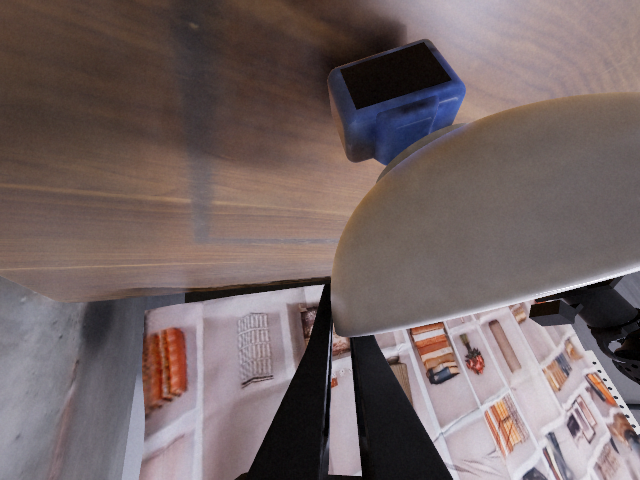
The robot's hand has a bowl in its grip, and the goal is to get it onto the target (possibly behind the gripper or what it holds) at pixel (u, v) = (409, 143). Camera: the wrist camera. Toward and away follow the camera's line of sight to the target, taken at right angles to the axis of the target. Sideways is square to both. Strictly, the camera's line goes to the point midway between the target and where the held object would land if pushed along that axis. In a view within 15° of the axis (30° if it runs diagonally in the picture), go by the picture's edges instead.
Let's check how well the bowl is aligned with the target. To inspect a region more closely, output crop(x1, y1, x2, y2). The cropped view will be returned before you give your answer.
crop(270, 60, 570, 360)
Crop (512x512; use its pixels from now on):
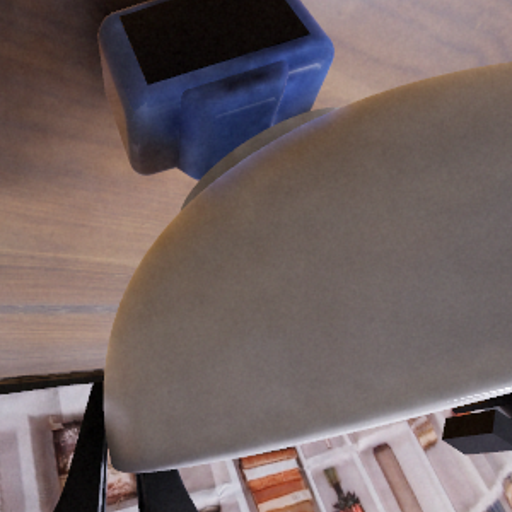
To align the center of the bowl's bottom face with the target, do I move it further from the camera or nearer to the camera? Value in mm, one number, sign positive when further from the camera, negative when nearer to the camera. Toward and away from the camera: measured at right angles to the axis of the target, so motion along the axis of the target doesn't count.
-5
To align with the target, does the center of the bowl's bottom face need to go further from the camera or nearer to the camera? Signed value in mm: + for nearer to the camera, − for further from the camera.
+5
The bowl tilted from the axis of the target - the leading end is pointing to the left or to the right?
left
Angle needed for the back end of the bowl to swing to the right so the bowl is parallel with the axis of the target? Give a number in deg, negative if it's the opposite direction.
-1.6
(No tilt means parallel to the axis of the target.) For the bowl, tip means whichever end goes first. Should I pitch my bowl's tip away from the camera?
Yes.
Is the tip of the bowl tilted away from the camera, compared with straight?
No
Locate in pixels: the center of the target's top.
(237, 142)
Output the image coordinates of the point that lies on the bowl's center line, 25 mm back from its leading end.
(302, 251)
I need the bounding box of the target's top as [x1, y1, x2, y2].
[199, 90, 286, 184]
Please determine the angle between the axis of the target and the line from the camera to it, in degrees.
52.0
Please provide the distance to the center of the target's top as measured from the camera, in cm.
14.0 cm
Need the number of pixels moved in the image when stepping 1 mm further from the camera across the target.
1.9
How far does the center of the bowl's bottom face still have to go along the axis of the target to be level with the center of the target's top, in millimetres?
15 mm
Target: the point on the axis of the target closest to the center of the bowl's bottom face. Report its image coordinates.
(256, 177)
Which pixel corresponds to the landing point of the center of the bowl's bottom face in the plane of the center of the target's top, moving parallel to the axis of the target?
(244, 149)
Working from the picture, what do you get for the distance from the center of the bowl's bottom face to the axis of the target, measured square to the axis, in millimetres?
5
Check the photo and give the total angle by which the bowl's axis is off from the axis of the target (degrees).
7.2
